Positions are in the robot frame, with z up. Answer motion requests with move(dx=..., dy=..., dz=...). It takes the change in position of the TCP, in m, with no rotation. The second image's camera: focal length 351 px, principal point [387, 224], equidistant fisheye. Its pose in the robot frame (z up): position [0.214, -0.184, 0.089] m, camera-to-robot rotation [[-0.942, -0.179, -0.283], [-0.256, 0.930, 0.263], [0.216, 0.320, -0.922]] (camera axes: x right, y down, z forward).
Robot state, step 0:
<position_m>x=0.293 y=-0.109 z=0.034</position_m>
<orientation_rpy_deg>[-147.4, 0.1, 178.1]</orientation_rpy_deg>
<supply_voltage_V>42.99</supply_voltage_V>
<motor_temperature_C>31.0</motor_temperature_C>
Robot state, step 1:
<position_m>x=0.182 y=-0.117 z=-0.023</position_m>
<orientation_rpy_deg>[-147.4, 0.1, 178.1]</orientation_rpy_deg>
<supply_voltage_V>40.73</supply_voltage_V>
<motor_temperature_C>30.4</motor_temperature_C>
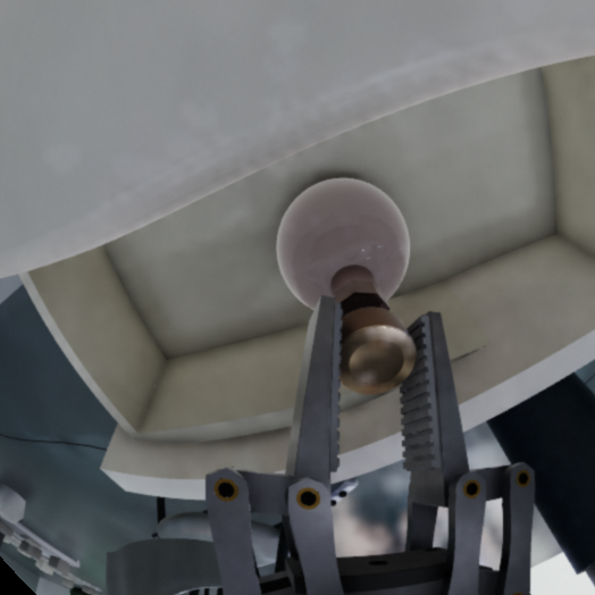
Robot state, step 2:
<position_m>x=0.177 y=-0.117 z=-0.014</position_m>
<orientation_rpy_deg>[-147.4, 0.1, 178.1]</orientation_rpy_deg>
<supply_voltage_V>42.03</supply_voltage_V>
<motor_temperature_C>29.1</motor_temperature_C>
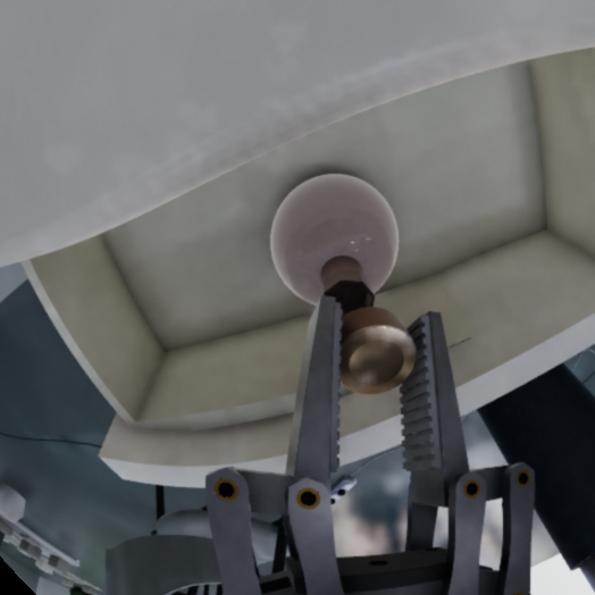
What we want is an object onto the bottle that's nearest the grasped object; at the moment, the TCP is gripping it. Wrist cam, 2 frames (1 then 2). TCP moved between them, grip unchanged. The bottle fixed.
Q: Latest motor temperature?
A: 29.1 C

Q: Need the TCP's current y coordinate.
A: -0.117 m

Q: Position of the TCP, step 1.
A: x=0.182 y=-0.117 z=-0.023

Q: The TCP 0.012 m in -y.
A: move(dx=0.000, dy=-0.012, dz=0.000)
